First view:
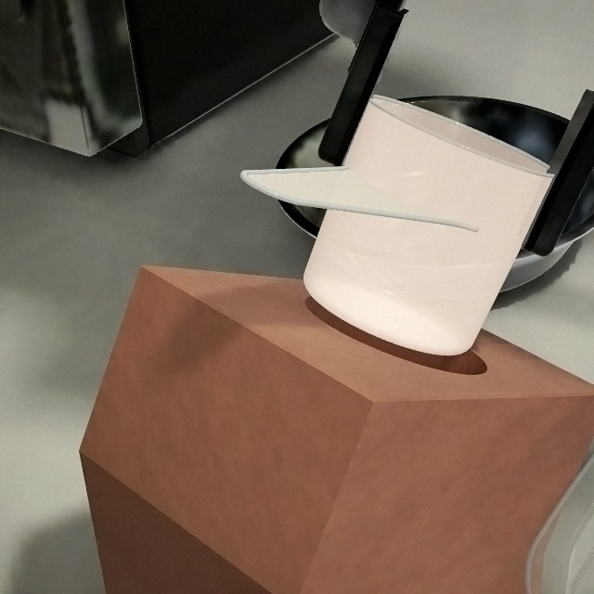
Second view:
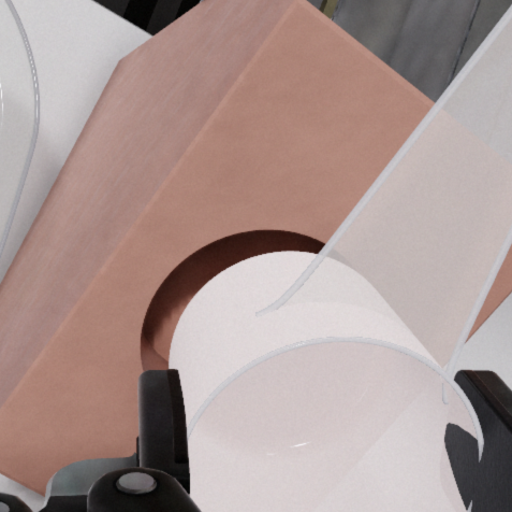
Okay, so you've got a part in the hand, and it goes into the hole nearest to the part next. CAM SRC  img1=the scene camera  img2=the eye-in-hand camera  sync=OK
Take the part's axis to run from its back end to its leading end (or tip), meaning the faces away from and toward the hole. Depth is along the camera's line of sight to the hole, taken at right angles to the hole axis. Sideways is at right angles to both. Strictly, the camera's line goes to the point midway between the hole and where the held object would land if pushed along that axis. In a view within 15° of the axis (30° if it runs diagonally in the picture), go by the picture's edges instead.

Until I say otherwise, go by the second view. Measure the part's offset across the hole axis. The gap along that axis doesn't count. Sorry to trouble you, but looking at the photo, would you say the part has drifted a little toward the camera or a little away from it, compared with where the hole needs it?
away

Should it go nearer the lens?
Yes

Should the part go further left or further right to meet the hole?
left

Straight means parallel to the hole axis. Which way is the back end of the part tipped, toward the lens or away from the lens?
Toward the lens
